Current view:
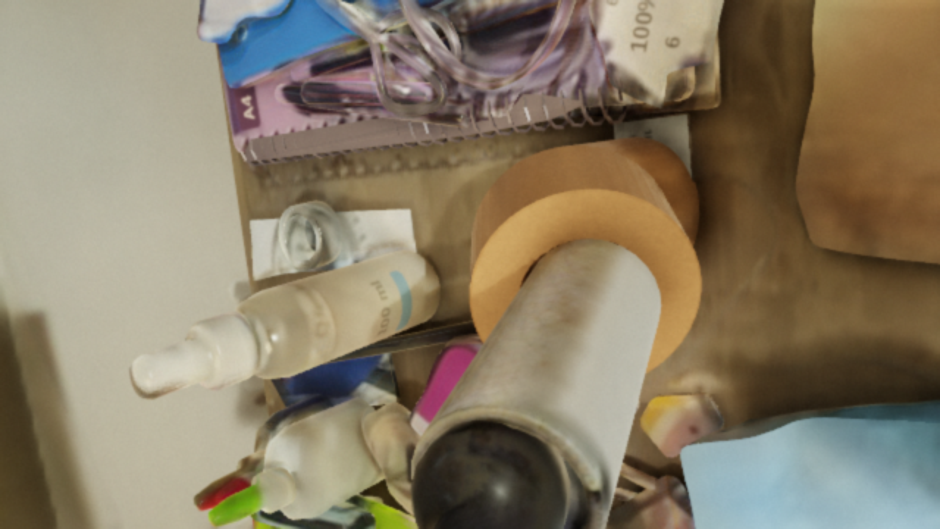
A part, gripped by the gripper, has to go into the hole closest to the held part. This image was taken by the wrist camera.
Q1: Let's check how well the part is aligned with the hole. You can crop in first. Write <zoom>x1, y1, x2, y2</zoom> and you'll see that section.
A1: <zoom>450, 79, 900, 529</zoom>
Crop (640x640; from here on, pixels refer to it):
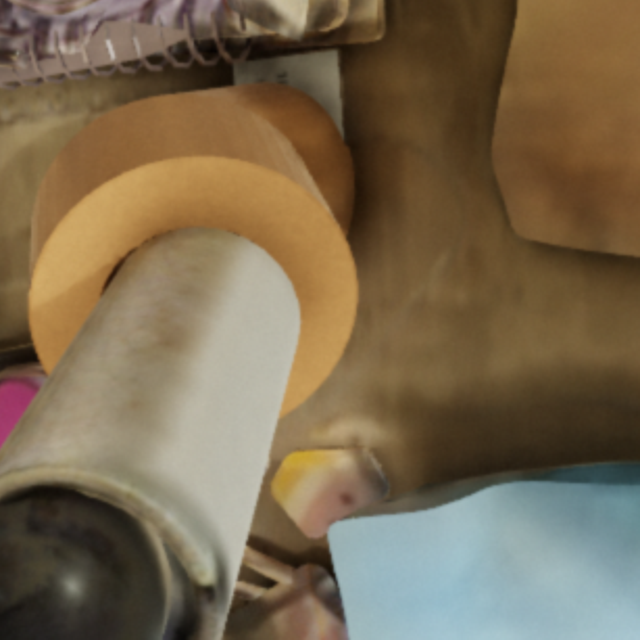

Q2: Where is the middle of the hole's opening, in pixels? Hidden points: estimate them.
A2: (192, 311)

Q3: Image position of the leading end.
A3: (203, 314)

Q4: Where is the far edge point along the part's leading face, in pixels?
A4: (220, 399)

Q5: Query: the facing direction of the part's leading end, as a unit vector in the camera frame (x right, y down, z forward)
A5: [0.30, -0.36, 0.88]

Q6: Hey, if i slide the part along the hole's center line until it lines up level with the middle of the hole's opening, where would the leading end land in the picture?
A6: (199, 297)

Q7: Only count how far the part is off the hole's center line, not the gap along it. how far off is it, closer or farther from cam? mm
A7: closer, 3.2 mm

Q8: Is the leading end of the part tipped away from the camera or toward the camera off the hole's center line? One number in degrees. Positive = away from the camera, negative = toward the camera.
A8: 9

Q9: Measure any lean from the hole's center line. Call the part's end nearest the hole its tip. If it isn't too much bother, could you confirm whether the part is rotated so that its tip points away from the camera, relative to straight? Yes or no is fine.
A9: Yes

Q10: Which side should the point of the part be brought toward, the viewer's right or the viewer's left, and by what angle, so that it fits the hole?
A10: The viewer's left, 15°

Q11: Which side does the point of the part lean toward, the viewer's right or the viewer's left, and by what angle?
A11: The viewer's right, 15°
